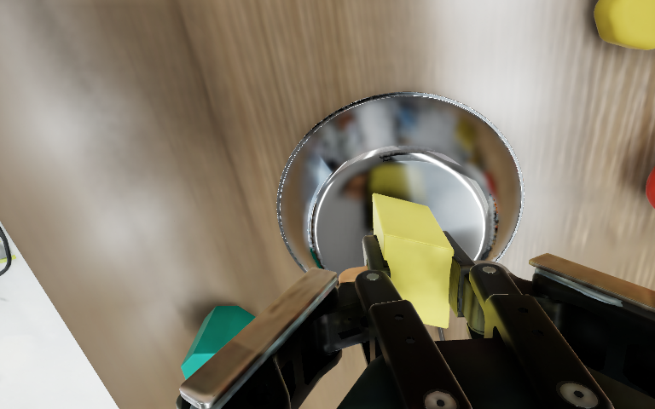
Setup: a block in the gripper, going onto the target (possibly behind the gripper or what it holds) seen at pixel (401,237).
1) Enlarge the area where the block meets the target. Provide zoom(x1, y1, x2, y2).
zoom(200, 40, 550, 390)
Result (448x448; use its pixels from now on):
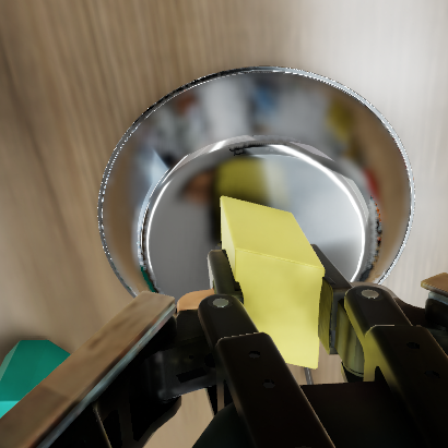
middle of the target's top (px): (257,252)
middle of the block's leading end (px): (256,249)
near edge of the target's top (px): (234,147)
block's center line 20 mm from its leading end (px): (266,277)
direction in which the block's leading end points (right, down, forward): [0.01, -0.42, 0.91]
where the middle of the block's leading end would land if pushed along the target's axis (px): (255,244)
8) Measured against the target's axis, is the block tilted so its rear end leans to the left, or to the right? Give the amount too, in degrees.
4° right
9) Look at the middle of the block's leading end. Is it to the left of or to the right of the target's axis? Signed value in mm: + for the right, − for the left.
-0.1
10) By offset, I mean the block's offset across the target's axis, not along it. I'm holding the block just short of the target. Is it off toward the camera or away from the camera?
It's off toward the camera.
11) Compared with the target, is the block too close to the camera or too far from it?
Too close
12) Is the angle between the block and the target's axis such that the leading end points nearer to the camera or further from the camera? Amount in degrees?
1° further
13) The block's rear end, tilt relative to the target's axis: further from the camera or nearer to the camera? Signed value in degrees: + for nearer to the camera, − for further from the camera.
1
